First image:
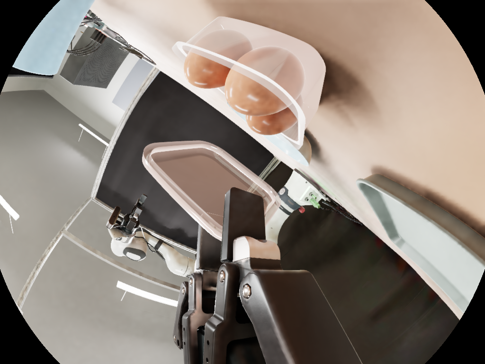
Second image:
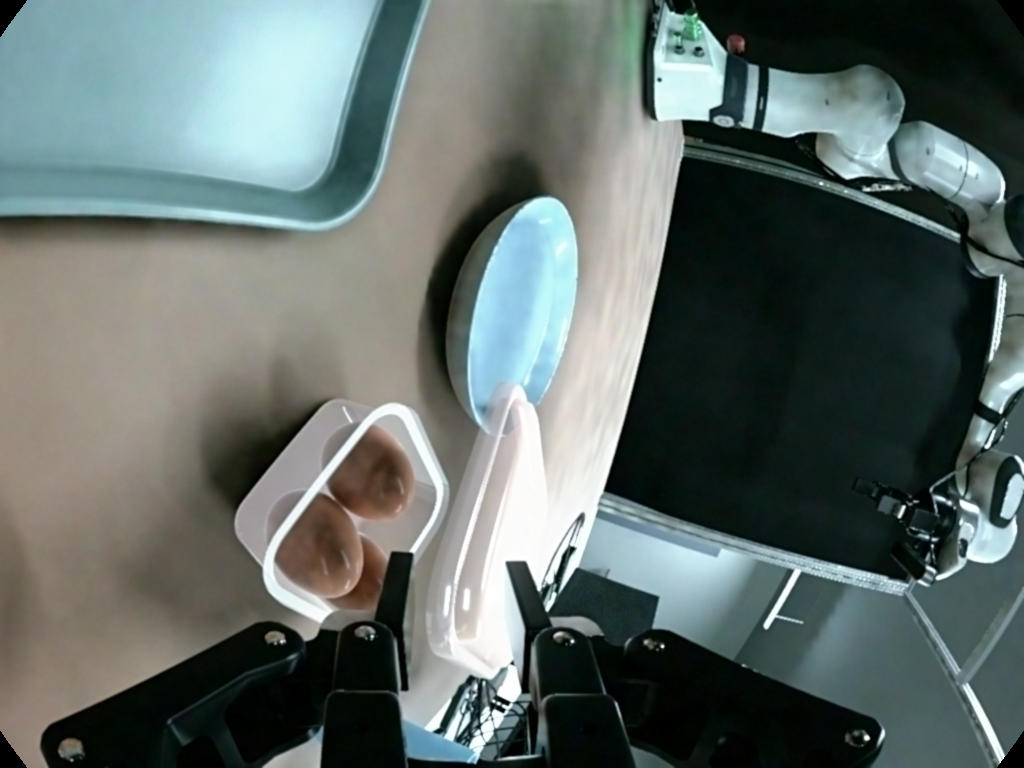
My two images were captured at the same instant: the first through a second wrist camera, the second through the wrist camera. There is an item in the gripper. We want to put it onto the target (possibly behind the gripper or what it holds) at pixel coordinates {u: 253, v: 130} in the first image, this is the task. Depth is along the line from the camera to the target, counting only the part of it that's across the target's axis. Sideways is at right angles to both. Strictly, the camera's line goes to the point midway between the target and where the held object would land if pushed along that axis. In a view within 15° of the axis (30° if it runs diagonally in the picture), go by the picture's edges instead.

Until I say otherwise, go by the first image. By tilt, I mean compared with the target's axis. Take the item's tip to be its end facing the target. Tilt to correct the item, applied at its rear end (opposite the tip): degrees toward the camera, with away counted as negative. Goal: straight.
13°

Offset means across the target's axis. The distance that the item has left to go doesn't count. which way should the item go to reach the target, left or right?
left

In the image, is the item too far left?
No

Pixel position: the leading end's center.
(220, 175)

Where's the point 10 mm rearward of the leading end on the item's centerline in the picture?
(215, 184)

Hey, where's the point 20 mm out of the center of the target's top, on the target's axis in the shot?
(237, 150)

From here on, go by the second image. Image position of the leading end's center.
(493, 543)

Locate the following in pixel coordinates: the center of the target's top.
(406, 501)

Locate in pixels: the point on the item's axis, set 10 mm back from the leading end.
(518, 547)

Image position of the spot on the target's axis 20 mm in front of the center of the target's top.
(444, 520)

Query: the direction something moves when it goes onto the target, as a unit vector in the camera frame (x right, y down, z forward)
[-0.89, -0.27, 0.38]

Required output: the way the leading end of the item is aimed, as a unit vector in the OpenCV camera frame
[-0.97, -0.07, 0.24]

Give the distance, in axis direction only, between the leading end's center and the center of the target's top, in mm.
44 mm

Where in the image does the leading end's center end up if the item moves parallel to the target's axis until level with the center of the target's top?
(403, 500)

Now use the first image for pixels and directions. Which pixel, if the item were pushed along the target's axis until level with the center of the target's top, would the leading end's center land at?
(254, 131)

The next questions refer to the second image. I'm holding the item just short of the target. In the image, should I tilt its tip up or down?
Up
